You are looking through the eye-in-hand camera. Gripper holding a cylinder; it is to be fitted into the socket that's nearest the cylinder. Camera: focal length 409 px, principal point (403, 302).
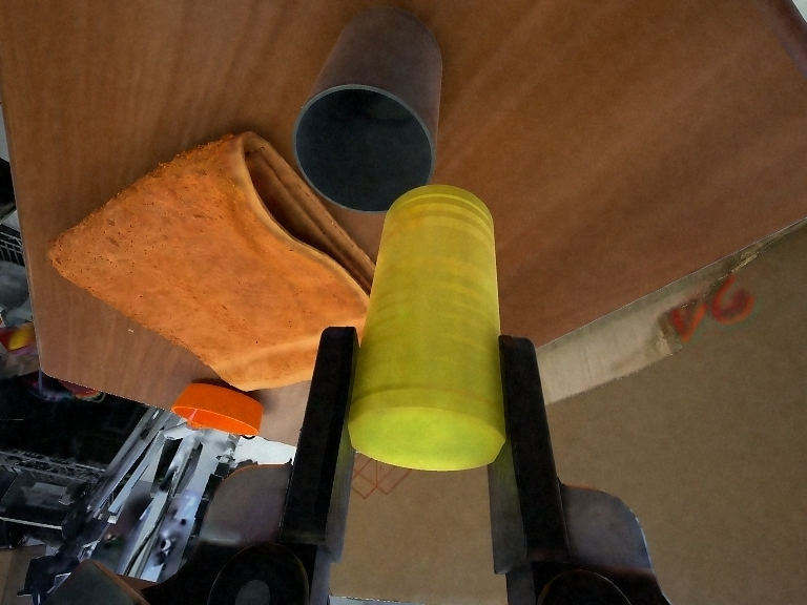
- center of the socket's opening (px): (363, 158)
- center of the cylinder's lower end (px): (438, 230)
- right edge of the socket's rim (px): (430, 170)
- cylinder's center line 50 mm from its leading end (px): (427, 397)
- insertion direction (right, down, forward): [0.10, -0.79, 0.61]
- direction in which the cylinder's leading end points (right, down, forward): [0.10, -0.77, 0.63]
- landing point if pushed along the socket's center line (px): (441, 174)
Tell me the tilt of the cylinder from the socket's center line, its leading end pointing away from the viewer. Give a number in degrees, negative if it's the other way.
2
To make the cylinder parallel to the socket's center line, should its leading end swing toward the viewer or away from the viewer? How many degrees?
toward, 2°
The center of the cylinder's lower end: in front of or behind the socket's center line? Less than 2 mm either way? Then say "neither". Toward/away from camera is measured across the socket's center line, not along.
neither
